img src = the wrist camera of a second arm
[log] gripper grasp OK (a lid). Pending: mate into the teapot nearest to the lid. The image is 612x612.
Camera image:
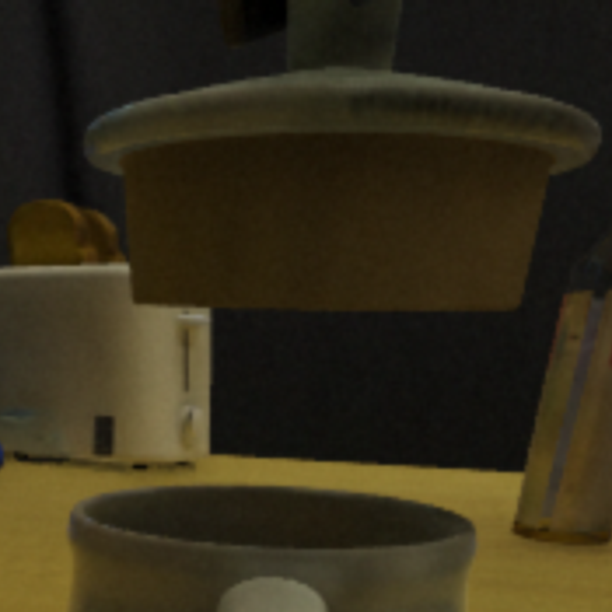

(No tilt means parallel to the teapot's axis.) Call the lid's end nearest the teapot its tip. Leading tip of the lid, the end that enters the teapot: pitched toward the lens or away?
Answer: Away
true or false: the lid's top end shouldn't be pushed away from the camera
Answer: false
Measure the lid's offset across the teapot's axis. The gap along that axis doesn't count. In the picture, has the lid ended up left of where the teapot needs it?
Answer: No
